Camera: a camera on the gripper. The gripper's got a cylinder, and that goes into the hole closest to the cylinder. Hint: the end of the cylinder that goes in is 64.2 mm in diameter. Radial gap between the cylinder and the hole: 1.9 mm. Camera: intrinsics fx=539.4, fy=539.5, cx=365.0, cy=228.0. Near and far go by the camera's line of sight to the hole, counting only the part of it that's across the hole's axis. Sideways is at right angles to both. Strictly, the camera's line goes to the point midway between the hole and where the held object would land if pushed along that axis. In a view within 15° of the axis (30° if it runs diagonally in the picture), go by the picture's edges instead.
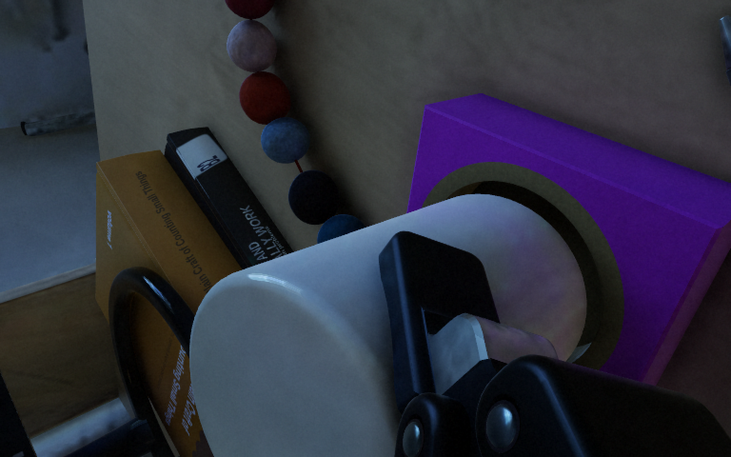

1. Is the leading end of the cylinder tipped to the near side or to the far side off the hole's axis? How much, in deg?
Far side, 9.7 deg
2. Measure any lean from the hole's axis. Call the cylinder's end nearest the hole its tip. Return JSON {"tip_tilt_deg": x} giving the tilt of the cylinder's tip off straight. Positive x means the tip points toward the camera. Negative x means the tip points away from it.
{"tip_tilt_deg": -9.7}
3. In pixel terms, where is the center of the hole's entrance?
(502, 278)
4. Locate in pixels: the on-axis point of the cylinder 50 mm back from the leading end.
(403, 348)
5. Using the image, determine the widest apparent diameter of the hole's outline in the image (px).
207 px
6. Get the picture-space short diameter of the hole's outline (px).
155 px
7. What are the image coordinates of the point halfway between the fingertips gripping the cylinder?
(353, 321)
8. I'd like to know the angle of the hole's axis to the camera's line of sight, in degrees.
40.8 deg
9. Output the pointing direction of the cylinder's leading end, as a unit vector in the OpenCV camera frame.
[0.62, -0.23, 0.75]
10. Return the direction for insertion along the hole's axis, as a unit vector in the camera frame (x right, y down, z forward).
[0.73, -0.28, 0.63]
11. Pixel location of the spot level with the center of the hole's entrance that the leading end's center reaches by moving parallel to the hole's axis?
(503, 278)
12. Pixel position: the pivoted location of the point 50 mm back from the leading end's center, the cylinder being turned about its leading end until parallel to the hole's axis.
(381, 351)
